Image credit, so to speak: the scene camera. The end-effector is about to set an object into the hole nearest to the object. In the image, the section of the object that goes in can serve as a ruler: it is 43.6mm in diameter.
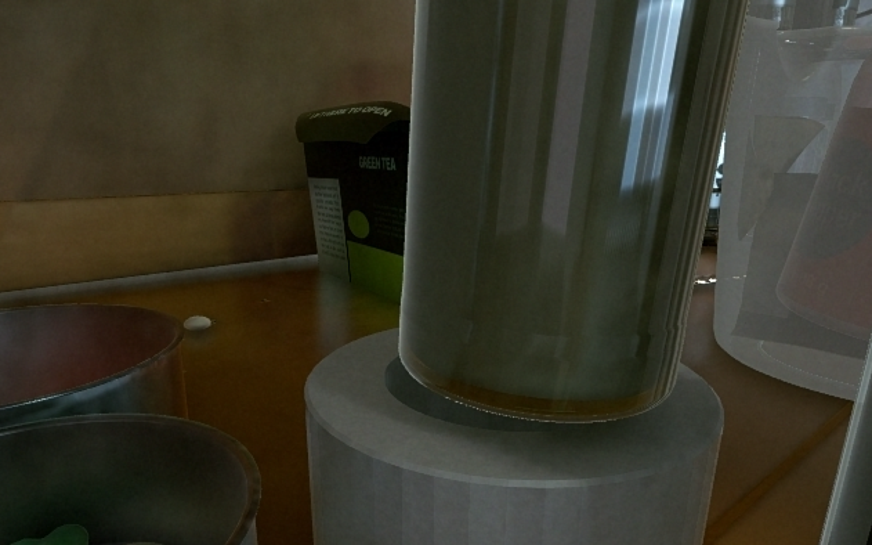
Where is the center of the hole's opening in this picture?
(506, 374)

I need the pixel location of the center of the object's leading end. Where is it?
(531, 368)

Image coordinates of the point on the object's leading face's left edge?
(402, 353)

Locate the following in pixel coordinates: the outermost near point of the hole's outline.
(500, 430)

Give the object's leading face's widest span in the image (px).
273

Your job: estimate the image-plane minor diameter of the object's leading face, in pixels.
94

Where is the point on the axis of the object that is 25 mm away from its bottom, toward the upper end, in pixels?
(549, 213)

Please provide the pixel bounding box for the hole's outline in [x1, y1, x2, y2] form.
[384, 336, 635, 431]

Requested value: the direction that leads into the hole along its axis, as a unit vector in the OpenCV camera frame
[-0.01, 0.95, 0.30]

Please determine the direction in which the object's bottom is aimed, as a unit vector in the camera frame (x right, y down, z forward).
[-0.06, 0.95, 0.30]

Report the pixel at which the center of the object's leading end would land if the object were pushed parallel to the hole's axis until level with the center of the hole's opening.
(529, 395)

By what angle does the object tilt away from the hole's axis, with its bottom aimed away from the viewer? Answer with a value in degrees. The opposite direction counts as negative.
-0.7

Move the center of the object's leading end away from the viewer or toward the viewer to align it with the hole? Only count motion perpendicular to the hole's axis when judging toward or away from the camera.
away

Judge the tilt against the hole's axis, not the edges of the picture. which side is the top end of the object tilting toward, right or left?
right

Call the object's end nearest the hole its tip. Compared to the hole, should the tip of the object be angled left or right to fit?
Right.

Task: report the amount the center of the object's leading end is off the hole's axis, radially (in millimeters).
9.4
